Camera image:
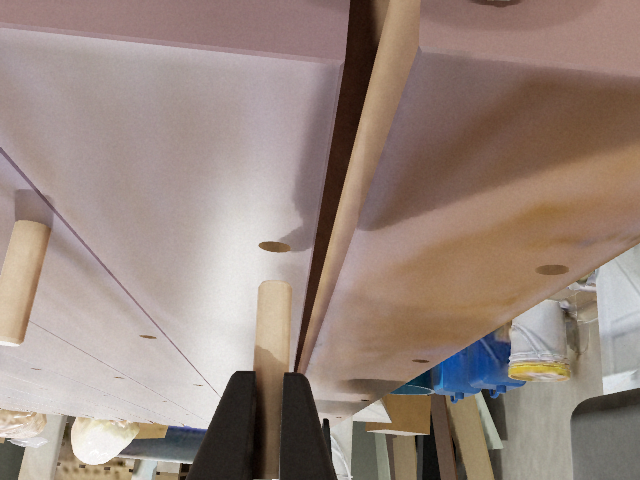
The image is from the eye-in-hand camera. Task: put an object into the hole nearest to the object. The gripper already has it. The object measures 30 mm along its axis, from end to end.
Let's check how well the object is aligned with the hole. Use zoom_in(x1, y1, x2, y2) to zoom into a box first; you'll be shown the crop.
zoom_in(130, 210, 400, 480)
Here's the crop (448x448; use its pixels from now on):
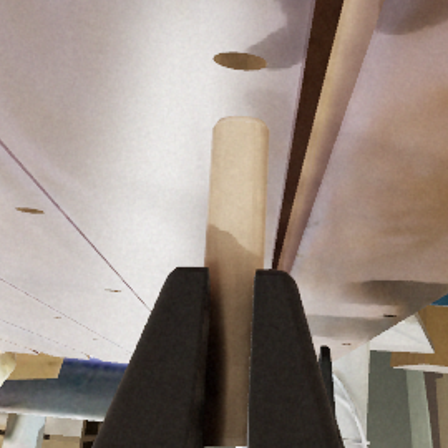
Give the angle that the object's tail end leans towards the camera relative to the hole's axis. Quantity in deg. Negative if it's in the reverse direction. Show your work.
If it were straight, the object would be seen about 74° from end-on
It's seen about 73° from end-on
Its tail end leans 74 - 73 = 1° towards the camera, so its leading end points away from the camera
Answer: 1
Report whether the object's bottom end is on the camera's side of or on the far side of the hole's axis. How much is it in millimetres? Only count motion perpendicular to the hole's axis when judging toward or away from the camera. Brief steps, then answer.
Leading end at (241, 122), hole at (240, 61)
Gap along the axis ≈ 5.4 mm
Pushed straight in, it lands at (247, 71)
Its miss has a component of 9.3 px away from the camera
Scale that way ≈ 3.22 px/mm
Offset = 9.3 / 3.22 = 2.9 mm
Answer: far side, 2.9 mm
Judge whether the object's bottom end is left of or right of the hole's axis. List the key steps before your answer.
Leading end at (241, 122), hole at (240, 61)
Gap along the axis ≈ 5.4 mm
Pushed straight in, it lands at (247, 71)
Its miss has a component of 8.2 px right
Scale that way ≈ 10.04 px/mm
Offset = 8.2 / 10.04 = 0.8 mm
Answer: right
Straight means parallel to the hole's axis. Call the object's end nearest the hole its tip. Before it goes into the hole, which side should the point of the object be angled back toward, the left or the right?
It should be angled back toward the right.
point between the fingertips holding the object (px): (231, 299)
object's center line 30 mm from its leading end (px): (224, 446)
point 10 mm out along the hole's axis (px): (228, 160)
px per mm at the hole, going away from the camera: 3.3
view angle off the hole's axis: 71 deg
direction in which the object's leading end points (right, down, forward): [0.02, -0.93, 0.36]
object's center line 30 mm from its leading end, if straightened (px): (203, 445)
